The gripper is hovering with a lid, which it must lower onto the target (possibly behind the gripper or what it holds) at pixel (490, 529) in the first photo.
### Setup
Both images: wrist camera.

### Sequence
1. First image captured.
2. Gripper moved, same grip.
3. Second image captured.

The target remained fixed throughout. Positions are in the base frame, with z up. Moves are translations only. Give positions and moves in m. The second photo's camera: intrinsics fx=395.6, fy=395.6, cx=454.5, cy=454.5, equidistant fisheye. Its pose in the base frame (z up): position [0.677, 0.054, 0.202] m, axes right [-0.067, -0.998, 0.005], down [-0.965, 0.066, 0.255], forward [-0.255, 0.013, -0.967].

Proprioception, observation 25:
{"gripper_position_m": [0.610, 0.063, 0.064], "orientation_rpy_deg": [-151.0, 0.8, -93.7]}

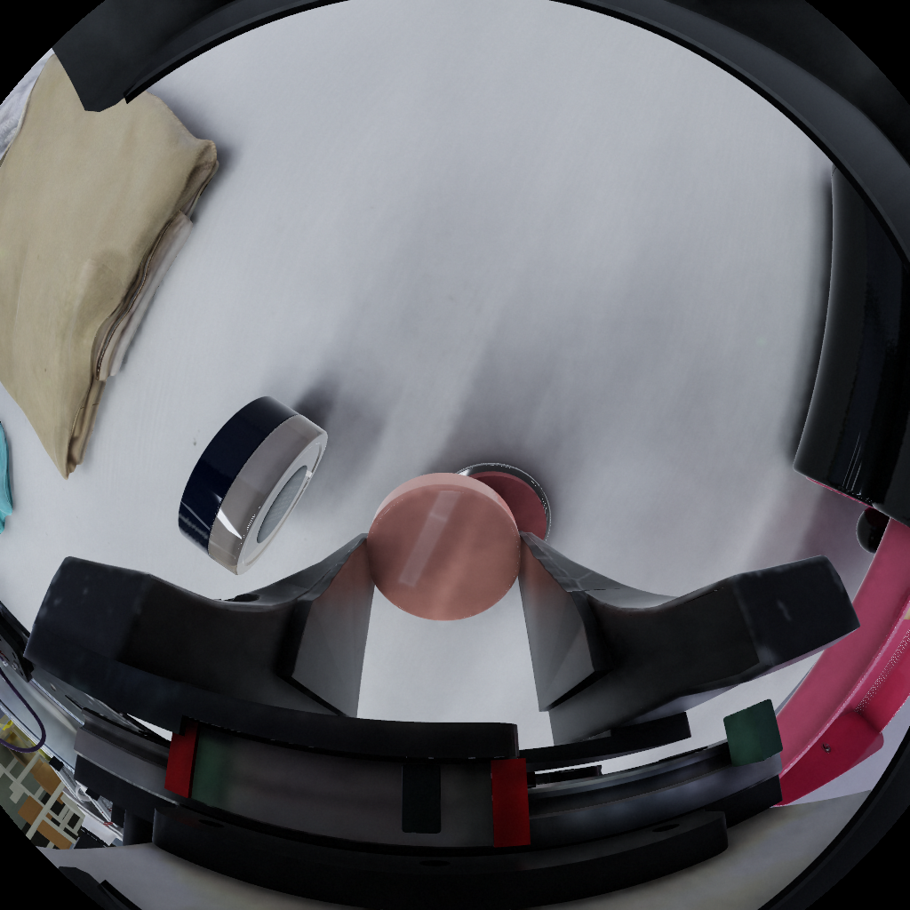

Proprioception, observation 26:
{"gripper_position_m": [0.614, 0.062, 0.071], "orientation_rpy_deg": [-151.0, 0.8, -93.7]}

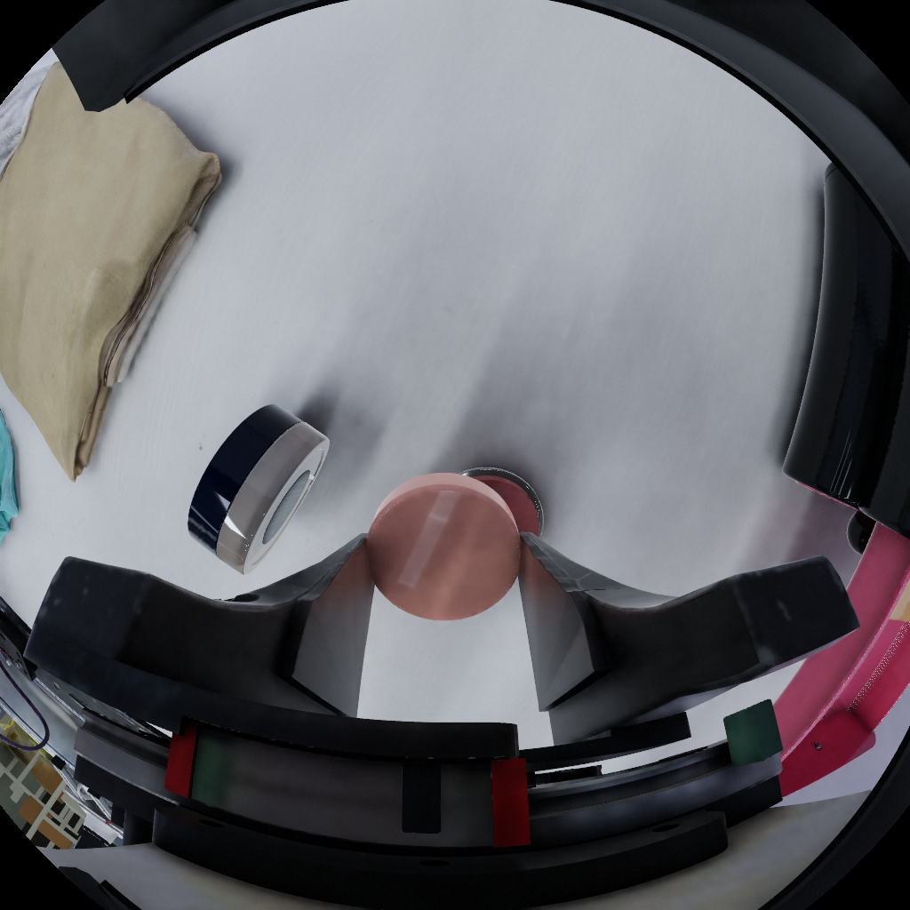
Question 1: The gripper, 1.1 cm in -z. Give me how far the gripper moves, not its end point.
[0.000, 0.000, -0.011]
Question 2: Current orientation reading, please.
[-151.0, 0.8, -93.7]
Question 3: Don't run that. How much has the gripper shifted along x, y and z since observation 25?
[0.004, -0.001, 0.007]
